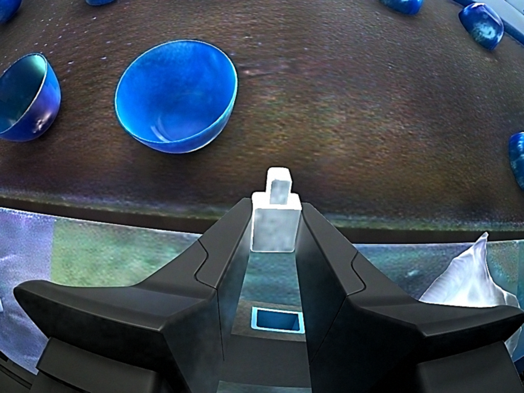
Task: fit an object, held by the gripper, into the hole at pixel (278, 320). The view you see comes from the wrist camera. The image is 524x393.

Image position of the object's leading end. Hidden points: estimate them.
[271, 244]

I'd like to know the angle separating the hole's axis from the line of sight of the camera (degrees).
42

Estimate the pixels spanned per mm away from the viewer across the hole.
1.7

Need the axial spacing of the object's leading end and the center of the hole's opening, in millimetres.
29.3

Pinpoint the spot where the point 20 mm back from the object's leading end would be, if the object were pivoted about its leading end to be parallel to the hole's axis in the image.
[281, 199]

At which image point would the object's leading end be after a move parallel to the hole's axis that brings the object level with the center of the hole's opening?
[259, 296]

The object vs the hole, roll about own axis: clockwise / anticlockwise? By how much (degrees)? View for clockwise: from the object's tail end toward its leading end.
5° anticlockwise

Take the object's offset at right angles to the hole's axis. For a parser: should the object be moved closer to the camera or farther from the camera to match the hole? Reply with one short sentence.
It should be moved closer to the camera.

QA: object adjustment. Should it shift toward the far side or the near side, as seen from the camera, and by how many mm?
Near side, 11.3 mm

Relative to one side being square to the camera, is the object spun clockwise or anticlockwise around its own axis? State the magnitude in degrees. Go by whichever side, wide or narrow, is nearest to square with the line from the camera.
9° anticlockwise

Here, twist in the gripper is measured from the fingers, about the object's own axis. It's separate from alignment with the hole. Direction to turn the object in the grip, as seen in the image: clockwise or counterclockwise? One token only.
clockwise

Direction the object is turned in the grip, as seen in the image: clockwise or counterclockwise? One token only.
counterclockwise

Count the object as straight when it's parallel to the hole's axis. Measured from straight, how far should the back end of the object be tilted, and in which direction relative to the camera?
11°, away from the camera

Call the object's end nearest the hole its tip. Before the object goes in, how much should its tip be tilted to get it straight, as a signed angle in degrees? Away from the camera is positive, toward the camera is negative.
-11°
